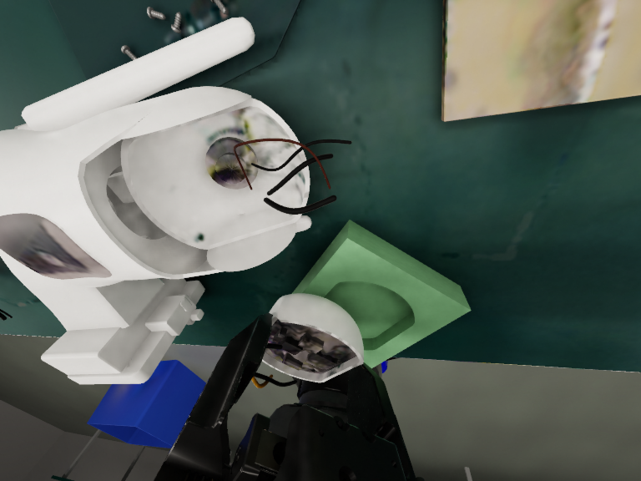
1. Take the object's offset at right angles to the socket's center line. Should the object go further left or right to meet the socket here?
right
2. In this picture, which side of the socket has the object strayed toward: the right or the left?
It has strayed toward the left.
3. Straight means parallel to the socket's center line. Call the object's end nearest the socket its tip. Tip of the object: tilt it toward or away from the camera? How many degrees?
Away, 4°
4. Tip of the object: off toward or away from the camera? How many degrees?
Toward, 4°
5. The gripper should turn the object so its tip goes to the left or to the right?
So the tip goes to the left.
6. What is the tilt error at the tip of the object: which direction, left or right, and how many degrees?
Right, 3°
